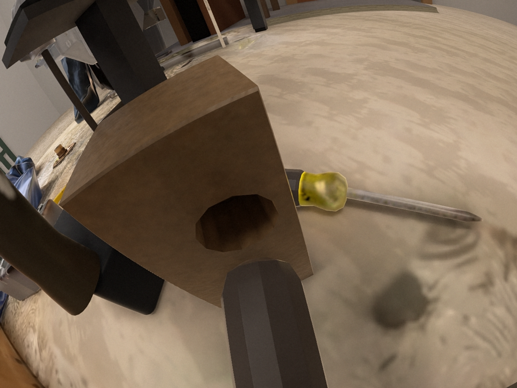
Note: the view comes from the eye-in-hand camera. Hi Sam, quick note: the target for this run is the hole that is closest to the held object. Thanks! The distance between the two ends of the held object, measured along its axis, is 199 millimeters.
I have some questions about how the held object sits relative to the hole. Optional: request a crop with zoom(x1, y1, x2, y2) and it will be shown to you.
zoom(120, 98, 410, 388)
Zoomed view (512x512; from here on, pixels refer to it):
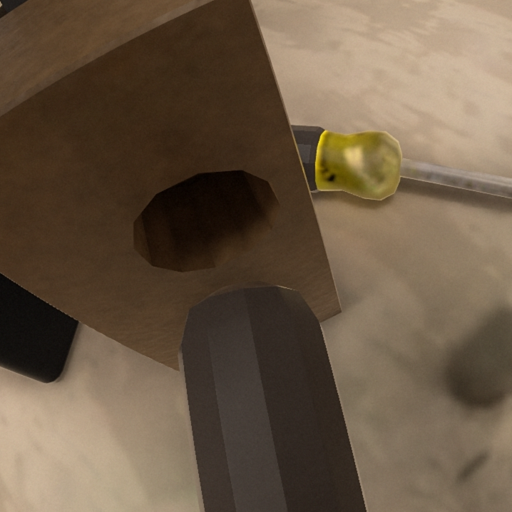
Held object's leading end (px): (241, 295)
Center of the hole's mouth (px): (208, 227)
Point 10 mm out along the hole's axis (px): (226, 277)
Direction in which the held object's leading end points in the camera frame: [-0.18, -0.75, 0.64]
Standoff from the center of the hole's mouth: 9.0 mm
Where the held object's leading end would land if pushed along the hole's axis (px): (225, 254)
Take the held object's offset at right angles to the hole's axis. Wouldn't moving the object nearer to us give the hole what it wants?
Yes
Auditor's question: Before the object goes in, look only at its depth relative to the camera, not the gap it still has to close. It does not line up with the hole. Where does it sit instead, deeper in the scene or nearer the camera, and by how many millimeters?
Deeper in the scene, 9.4 mm
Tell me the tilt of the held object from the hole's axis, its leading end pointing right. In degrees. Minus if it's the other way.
9
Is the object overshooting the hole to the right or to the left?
right
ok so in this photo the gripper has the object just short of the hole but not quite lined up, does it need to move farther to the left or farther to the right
farther to the left
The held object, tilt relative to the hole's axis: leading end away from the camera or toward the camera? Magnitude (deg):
4 degrees toward
